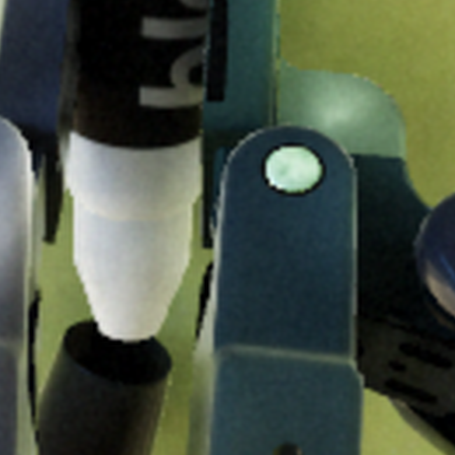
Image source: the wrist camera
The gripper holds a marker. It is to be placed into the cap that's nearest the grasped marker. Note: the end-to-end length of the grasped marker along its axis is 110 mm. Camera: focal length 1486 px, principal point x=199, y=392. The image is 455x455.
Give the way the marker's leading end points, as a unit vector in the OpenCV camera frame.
[-0.06, 0.82, 0.57]
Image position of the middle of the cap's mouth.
x=117, y=352
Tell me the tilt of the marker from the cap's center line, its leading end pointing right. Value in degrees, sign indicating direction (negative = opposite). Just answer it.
13
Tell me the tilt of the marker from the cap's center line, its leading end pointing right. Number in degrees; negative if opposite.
13
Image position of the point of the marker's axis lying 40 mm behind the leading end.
x=140, y=23
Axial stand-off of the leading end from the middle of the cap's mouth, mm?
6.0 mm
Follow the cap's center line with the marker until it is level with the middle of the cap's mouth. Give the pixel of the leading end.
x=117, y=361
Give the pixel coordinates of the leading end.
x=129, y=323
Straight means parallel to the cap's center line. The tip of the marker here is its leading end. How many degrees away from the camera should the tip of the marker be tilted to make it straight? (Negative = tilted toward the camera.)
-3°
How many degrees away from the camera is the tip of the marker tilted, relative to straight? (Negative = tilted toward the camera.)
3°
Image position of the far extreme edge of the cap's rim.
x=125, y=325
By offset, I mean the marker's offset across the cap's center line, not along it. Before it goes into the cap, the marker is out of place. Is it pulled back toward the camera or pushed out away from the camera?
Pulled back
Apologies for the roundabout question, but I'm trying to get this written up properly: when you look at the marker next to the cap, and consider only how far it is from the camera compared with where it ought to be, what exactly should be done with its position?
Move it farther from the camera
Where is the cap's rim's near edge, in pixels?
x=108, y=381
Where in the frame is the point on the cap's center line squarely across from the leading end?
x=129, y=314
